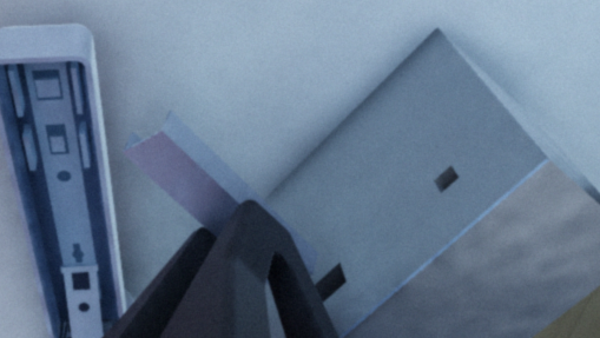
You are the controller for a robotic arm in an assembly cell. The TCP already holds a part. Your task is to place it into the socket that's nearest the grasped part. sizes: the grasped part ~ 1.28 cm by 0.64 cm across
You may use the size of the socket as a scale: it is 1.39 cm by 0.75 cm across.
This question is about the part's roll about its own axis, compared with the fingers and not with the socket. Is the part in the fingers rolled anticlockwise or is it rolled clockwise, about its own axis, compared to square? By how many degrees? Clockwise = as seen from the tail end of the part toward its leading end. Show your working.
Across its leading end, its midline runs from (274, 277) to (315, 263)
Square in the fingers, that would run from (273, 281) to (316, 258)
So it's rolled about 13° clockwise
Answer: Clockwise, 13 degrees

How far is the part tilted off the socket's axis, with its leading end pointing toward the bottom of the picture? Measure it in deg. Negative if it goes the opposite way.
+8

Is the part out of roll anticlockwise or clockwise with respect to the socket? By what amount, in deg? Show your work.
Across its leading end, its midline runs from (274, 277) to (315, 263)
Matched to the socket, that would run from (274, 285) to (315, 255)
So it's rolled about 24° clockwise
Answer: Clockwise, 24 degrees

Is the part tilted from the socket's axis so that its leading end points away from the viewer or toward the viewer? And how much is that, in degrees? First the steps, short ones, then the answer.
If it were straight, the part would be seen about 59° from end-on
It's seen about 57° from end-on
Its tail end leans 59 - 57 = 2° toward the viewer, so its leading end points away from the viewer
Answer: Away, 2 degrees

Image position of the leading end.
(294, 270)

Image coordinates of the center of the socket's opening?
(323, 289)

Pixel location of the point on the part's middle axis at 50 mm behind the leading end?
(149, 134)

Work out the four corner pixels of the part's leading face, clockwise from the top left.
(277, 267), (318, 252), (313, 274), (271, 287)

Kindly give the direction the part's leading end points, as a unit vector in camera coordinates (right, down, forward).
[0.65, 0.63, 0.42]

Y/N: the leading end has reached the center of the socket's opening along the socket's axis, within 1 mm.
No

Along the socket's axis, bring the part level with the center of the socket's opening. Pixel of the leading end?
(323, 289)
